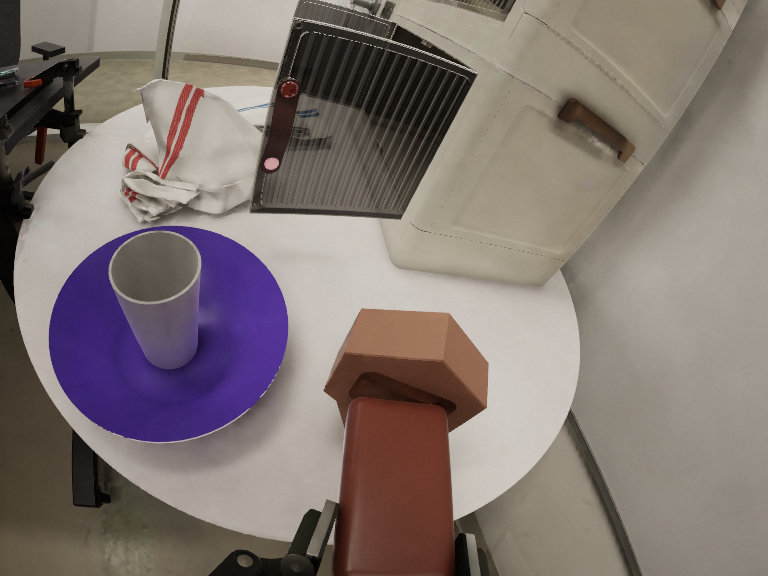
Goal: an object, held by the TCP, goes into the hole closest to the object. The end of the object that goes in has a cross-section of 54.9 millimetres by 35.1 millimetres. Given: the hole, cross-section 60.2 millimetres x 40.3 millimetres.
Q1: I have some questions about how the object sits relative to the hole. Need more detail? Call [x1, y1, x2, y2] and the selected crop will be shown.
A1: [230, 276, 530, 576]
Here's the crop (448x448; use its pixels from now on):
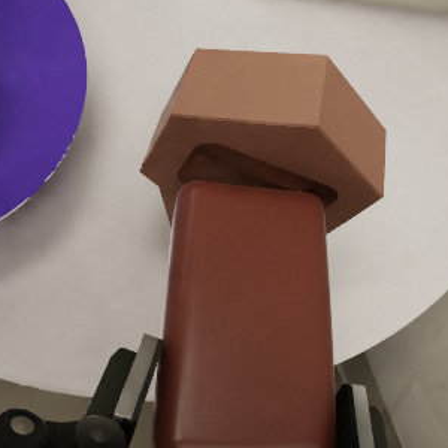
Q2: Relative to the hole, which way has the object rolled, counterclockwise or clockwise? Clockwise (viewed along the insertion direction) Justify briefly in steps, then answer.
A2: Across its leading end, its midline runs from (185, 194) to (306, 206)
Matched to the hole, that would run from (187, 188) to (301, 212)
So it's rolled about 12° counterclockwise
So: counterclockwise
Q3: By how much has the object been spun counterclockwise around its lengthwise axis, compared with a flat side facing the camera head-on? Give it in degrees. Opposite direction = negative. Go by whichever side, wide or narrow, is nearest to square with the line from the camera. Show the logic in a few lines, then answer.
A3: Across its leading end, its midline runs from (185, 194) to (306, 206)
Square to the camera, that would run from (184, 199) to (308, 201)
So it's rolled about 11° clockwise
So: -11
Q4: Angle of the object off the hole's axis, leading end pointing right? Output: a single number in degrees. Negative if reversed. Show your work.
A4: Leading end at (246, 201)
50 mm back along its center line: (243, 325)
If it were straight, that would be at (217, 322)
The difference has a component of 26.3 px right
At about 2.94 px/mm, that's 26.3 / 2.94 = 8.9 mm
Its back end leans asin(8.9 / 50) = 10° that way, so its leading end points left
So: -10
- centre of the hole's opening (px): (255, 188)
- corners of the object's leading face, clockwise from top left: (188, 175), (317, 189), (296, 222), (181, 210)
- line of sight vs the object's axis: 62°
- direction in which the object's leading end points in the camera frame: [0.04, -0.66, 0.75]
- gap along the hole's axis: 7.6 mm
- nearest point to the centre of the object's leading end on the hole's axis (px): (251, 204)
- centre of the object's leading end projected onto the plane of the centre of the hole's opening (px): (250, 184)
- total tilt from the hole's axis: 10°
